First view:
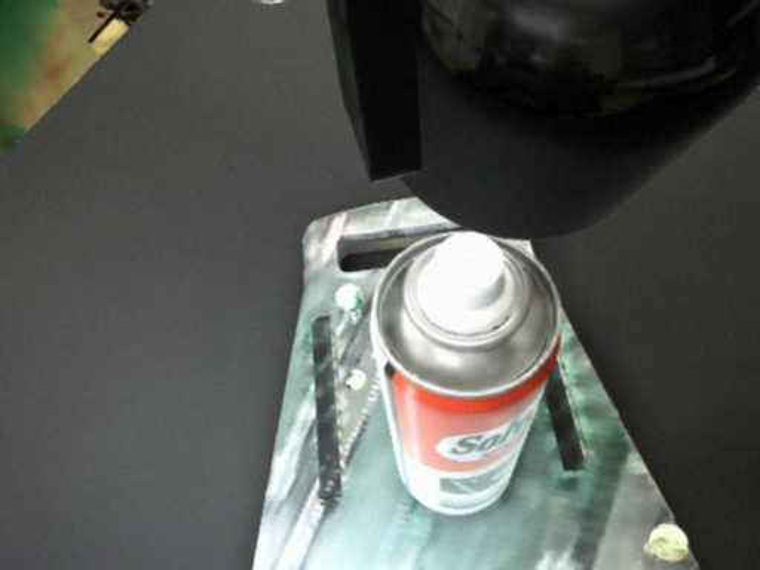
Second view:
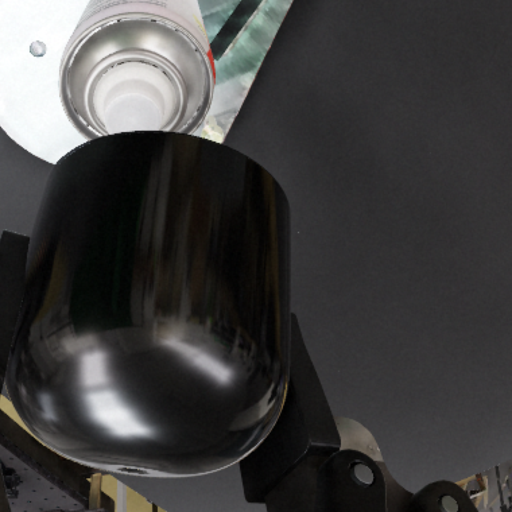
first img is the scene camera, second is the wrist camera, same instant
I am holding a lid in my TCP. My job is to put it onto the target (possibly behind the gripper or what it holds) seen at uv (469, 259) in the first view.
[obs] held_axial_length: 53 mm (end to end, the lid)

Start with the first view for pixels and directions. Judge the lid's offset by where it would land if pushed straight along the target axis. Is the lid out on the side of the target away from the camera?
Yes
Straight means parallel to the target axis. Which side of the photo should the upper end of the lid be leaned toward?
The left.
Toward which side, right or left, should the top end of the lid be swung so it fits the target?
left
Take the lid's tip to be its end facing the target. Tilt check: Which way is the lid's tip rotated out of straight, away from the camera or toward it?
The tip is rotated 18° away from the camera.
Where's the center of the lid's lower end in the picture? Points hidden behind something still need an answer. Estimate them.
(519, 96)
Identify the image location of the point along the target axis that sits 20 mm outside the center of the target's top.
(473, 206)
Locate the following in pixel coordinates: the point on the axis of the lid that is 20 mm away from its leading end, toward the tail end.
(551, 28)
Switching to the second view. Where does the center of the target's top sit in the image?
(132, 121)
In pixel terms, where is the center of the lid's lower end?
(165, 216)
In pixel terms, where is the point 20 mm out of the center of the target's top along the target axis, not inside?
(129, 156)
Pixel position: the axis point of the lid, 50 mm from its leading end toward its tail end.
(135, 455)
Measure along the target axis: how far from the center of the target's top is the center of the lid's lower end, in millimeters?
44.6 mm
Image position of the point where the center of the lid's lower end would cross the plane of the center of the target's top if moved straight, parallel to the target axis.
(163, 122)
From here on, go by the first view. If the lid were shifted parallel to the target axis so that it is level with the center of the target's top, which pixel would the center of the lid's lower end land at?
(498, 241)
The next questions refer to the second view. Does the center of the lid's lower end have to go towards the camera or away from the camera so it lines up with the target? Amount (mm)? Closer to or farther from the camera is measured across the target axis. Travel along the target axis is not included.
Towards, 0.3 mm
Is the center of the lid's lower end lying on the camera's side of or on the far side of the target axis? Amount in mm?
Far side, 0.3 mm
